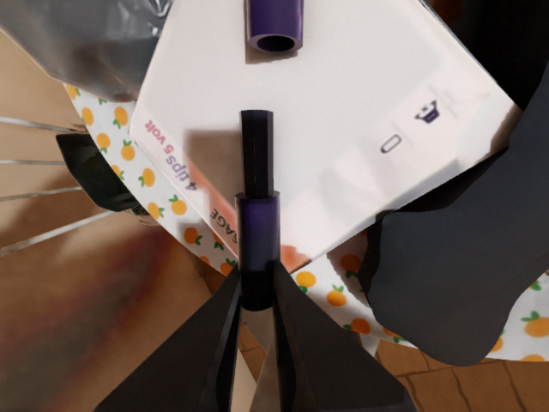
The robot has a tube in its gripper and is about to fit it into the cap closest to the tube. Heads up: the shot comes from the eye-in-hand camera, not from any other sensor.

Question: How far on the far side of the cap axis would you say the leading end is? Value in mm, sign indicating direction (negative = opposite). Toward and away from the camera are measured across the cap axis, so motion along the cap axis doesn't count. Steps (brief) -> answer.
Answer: Leading end at [256, 112], cap at [275, 44]
Gap along the axis ≈ 24.0 mm
Pushed straight in, it lands at [253, 37]
Its miss has a component of 5.7 px closer to the camera
Scale that way ≈ 1.22 px/mm
Offset = 5.7 / 1.22 = 4.7 mm
Final answer: -4.7

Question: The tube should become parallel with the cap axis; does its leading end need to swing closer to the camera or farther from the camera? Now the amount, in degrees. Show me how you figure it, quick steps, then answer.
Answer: If it were straight, the tube would be seen about 84° from end-on
It's seen about 83° from end-on
Its rear end leans 84 - 83 = 1° closer to the camera, so its leading end points farther from the camera
Final answer: Closer, 1°
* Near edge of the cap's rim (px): [276, 34]
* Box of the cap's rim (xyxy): [256, 34, 294, 51]
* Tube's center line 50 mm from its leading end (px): [258, 227]
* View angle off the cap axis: 70°
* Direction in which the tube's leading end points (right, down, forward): [0.00, -0.95, -0.31]
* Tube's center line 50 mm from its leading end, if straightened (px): [259, 225]
